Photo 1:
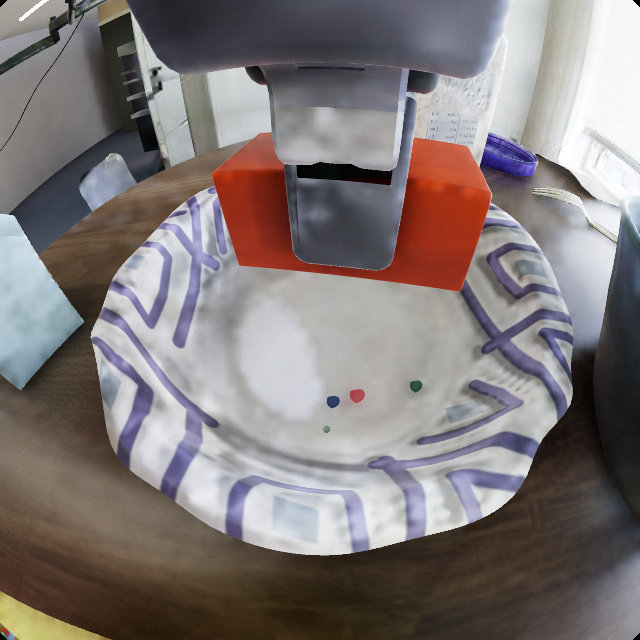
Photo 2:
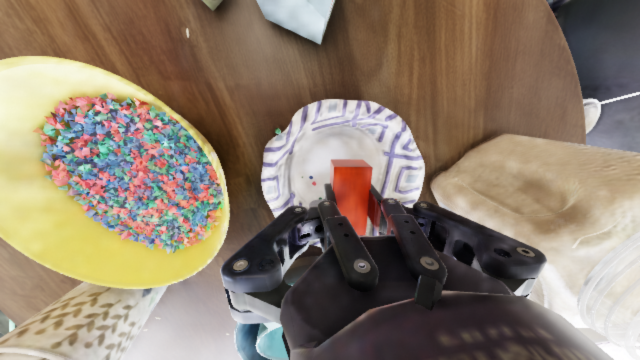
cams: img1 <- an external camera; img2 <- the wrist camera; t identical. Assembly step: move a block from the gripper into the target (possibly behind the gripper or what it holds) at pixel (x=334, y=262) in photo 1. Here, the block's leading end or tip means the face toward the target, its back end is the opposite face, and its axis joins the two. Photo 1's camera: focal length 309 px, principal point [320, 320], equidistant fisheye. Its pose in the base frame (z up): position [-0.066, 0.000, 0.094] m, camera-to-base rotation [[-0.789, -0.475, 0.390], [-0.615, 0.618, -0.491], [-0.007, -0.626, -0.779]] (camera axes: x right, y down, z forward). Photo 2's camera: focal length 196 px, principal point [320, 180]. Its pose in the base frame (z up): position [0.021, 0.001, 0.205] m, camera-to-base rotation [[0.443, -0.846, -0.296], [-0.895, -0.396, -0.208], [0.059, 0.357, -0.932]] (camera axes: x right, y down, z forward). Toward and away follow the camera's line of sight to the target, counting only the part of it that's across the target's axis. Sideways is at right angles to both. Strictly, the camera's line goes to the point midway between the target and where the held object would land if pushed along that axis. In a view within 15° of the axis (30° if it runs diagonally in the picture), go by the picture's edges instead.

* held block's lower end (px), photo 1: [353, 243]
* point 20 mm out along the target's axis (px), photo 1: [336, 201]
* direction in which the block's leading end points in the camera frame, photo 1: [0.06, 0.62, 0.78]
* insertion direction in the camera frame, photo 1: [0.01, 0.63, 0.78]
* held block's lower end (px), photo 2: [345, 190]
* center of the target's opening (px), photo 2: [341, 183]
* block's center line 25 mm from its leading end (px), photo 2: [350, 201]
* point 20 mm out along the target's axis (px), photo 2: [344, 192]
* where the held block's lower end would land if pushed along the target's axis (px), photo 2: [344, 188]
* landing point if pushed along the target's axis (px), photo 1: [352, 257]
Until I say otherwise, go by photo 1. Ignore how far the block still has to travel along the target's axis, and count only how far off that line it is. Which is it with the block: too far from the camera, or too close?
Too far from the camera, 2.4 mm.
